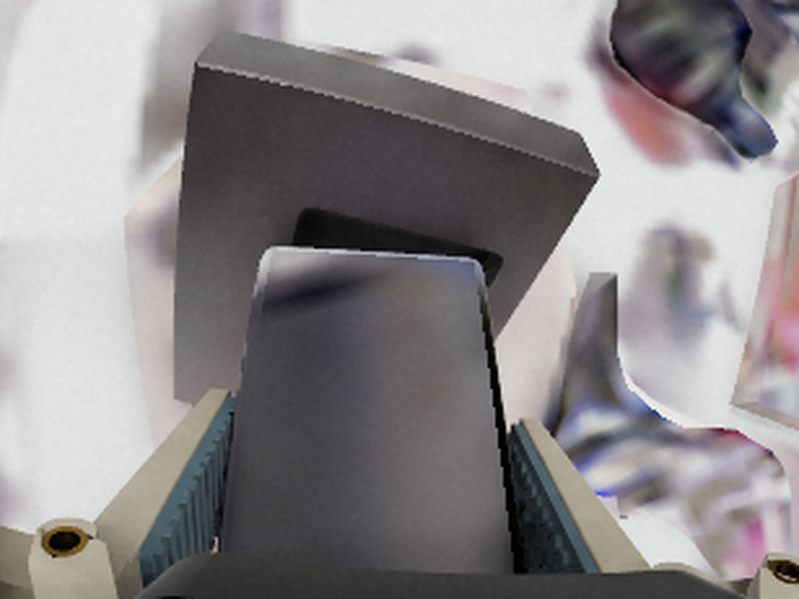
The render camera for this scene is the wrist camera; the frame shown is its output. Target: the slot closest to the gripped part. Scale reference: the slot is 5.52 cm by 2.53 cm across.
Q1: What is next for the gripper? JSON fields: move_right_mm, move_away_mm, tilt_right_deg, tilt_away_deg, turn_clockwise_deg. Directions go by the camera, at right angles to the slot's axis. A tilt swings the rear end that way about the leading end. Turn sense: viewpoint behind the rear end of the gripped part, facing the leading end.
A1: {"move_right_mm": 5.9, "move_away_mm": 0.5, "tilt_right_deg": -1, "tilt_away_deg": -3, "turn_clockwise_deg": 12}
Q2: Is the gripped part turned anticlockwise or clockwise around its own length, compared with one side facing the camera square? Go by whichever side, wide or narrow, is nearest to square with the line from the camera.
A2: clockwise
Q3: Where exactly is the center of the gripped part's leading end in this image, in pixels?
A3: (370, 281)
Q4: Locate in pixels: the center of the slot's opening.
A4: (393, 266)
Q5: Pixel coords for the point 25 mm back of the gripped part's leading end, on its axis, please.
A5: (369, 361)
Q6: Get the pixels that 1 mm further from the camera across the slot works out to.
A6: 2.8
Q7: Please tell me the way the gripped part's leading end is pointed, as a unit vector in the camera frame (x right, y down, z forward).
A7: [-0.05, -0.76, 0.64]
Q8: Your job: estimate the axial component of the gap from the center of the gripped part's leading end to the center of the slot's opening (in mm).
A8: 7
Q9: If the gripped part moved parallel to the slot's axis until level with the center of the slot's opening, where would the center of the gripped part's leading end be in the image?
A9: (371, 264)
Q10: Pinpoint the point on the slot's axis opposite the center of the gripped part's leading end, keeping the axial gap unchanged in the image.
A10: (393, 283)
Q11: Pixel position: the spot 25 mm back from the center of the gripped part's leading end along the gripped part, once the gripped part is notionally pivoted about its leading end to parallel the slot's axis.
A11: (366, 357)
